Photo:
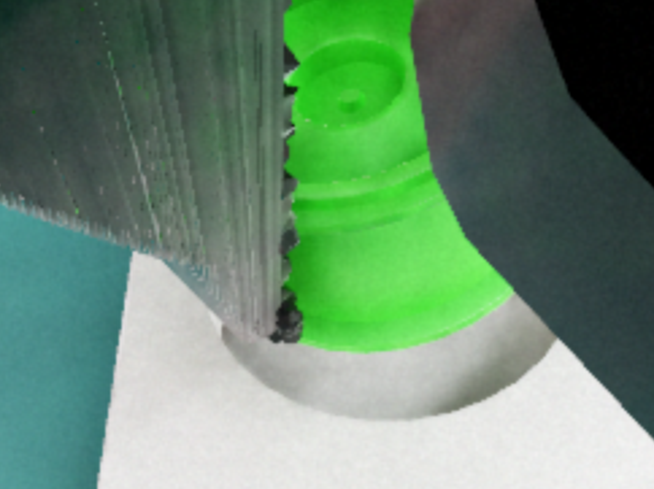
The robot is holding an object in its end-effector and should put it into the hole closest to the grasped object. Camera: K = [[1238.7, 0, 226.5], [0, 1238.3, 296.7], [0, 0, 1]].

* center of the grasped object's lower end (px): (382, 215)
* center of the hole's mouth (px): (387, 266)
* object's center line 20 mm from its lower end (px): (344, 74)
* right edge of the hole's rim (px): (575, 258)
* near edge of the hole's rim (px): (393, 421)
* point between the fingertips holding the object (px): (364, 192)
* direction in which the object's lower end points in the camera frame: [0.27, 0.57, 0.78]
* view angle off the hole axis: 40°
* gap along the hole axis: 7.8 mm
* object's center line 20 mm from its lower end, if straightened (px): (376, 61)
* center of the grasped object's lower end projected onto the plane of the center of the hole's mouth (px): (384, 265)
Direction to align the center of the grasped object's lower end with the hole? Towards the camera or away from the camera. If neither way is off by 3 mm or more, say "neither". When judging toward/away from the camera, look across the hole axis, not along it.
neither
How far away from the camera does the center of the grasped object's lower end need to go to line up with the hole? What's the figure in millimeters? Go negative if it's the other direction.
-0.1
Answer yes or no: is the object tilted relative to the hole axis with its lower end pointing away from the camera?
yes
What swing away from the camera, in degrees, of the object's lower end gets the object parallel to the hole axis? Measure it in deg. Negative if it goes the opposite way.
-3
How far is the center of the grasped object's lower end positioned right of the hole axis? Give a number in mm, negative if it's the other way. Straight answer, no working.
-0.2
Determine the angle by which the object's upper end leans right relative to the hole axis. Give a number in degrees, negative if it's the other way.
-8
